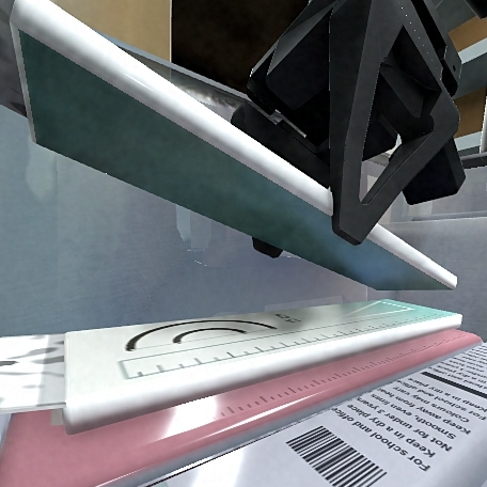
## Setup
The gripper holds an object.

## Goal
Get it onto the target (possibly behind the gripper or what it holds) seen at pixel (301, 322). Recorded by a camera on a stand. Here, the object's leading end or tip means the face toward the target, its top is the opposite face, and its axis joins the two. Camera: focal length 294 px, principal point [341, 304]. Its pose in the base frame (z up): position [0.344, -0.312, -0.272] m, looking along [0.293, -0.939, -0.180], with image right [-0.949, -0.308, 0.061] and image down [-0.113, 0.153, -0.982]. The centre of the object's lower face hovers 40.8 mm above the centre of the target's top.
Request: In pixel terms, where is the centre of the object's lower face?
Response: [306, 238]
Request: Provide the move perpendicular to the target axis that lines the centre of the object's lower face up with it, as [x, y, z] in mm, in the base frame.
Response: [-1.6, 4.9, 0.0]
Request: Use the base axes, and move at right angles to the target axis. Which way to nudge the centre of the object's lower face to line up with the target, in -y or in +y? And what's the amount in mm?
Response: 4.9 mm +y
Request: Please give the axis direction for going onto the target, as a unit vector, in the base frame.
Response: [0.00, 0.00, -1.00]
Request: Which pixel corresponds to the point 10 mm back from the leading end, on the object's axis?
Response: [310, 219]
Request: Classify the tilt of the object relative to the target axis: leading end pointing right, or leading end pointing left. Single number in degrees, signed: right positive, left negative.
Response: -10
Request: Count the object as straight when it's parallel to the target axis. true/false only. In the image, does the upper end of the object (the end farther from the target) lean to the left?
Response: false
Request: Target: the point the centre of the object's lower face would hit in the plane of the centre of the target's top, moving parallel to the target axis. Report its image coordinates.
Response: [302, 320]
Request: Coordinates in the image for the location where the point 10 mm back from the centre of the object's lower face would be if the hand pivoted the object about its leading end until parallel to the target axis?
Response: [306, 217]
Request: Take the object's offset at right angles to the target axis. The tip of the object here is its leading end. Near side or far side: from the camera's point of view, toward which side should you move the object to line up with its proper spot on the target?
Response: Near side
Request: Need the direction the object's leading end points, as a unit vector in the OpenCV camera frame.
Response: [-0.19, 0.97, -0.14]
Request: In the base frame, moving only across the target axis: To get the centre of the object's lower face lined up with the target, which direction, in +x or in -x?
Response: -x
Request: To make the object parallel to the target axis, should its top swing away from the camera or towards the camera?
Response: Towards
